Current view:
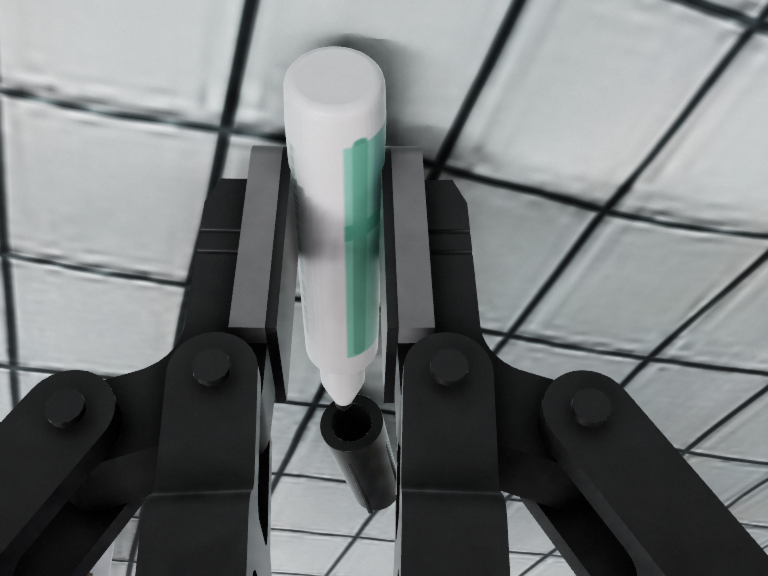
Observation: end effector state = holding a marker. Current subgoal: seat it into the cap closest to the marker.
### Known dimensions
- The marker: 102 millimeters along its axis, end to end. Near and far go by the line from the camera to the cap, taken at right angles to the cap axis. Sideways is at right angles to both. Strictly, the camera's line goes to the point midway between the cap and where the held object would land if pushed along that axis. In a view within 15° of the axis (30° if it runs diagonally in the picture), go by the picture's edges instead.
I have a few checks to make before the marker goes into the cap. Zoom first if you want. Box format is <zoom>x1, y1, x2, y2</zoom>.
<zoom>250, 330, 380, 460</zoom>
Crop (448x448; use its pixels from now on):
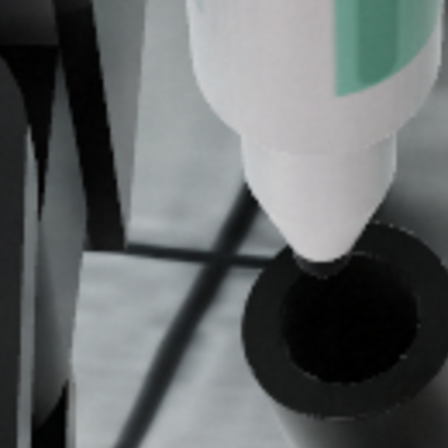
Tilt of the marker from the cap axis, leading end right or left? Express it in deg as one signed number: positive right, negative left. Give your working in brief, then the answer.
Leading end at (322, 251)
20 mm back along its center line: (318, 107)
If it were straight, that would be at (265, 105)
The difference has a component of 48.3 px right
At about 15.73 px/mm, that's 48.3 / 15.73 = 3.1 mm
Its tail end leans asin(3.1 / 20) = 9° that way, so its leading end points left
Final answer: -9
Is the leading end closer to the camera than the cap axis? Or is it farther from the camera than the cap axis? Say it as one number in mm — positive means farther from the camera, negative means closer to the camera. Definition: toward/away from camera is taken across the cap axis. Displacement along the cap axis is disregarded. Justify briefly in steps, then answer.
Leading end at (322, 251), cap at (348, 317)
Gap along the axis ≈ 9.9 mm
Pushed straight in, it lands at (347, 316)
Its miss has a component of 1.4 px farther from the camera
Scale that way ≈ 12.33 px/mm
Offset = 1.4 / 12.33 = 0.1 mm
Final answer: 0.1
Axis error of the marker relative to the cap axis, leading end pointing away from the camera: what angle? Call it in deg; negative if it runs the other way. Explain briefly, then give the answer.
Leading end at (322, 251)
20 mm back along its center line: (318, 107)
If it were straight, that would be at (265, 105)
The difference has a component of 19.5 px closer to the camera
At about 13.22 px/mm, that's 19.5 / 13.22 = 1.5 mm
Its tail end leans asin(1.5 / 20) = 4° that way, so its leading end points farther from the camera
Final answer: 4
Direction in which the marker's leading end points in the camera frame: [-0.02, 0.56, 0.82]
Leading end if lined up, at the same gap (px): (323, 252)
